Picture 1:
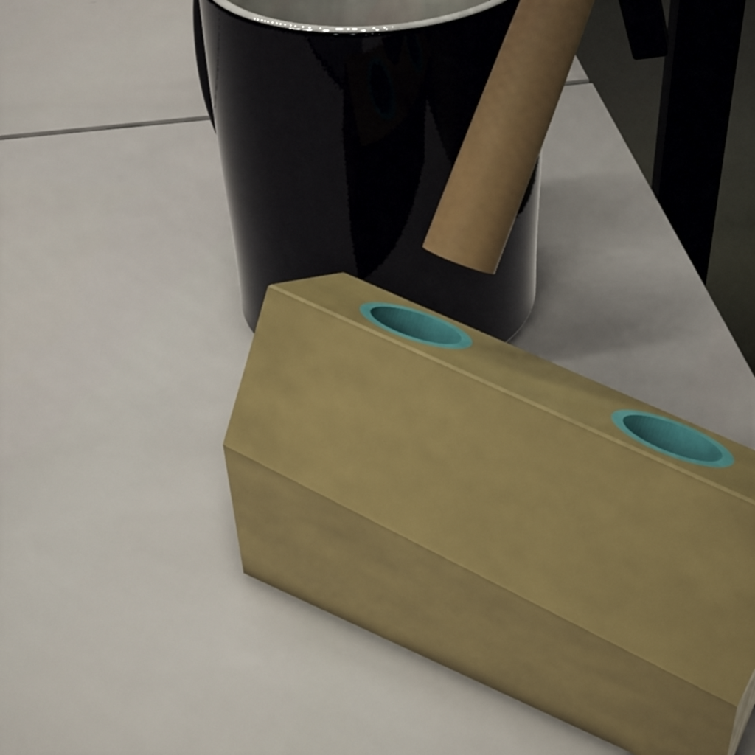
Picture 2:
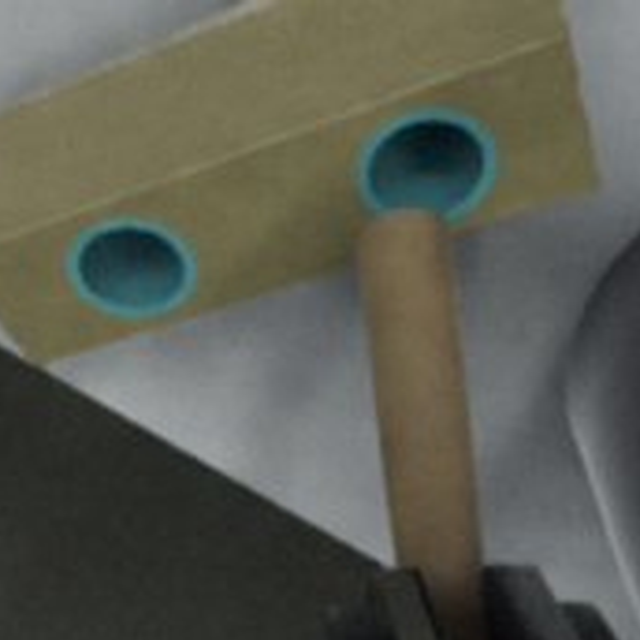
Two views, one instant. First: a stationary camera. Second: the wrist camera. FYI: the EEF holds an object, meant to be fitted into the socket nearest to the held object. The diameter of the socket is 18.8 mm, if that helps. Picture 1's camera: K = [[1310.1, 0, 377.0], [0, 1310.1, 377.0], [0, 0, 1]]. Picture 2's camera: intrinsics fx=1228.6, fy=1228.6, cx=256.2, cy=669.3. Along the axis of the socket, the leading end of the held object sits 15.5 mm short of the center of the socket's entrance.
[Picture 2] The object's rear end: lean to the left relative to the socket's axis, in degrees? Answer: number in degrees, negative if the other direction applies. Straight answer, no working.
-1.0
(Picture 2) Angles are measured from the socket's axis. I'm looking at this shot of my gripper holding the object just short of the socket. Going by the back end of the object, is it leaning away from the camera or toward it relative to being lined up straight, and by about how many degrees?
Away from the camera, 6.4°
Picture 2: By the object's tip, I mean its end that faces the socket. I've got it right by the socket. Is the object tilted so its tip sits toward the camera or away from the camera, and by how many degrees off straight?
Tip toward the camera, 6.4°
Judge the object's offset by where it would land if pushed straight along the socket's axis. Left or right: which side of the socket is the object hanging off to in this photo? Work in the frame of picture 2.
left
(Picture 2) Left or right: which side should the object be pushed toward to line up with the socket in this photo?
right
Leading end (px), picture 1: (458, 259)
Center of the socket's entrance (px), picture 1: (416, 324)
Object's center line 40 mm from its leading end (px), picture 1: (535, 57)
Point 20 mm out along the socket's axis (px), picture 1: (447, 228)
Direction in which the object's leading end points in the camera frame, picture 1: [-0.34, 0.92, 0.20]
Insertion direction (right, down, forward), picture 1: [-0.29, 0.91, 0.30]
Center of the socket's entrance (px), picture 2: (425, 170)
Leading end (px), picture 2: (403, 242)
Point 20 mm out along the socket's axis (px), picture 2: (435, 258)
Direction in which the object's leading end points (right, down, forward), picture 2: [-0.04, -0.92, 0.38]
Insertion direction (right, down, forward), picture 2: [-0.01, -0.88, 0.48]
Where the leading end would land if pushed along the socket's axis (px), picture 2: (397, 174)
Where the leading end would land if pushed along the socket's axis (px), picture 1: (433, 334)
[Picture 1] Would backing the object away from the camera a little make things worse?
No
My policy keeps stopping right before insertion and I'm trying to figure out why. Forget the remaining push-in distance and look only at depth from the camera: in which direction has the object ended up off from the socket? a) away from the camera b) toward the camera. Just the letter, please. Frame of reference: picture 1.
b
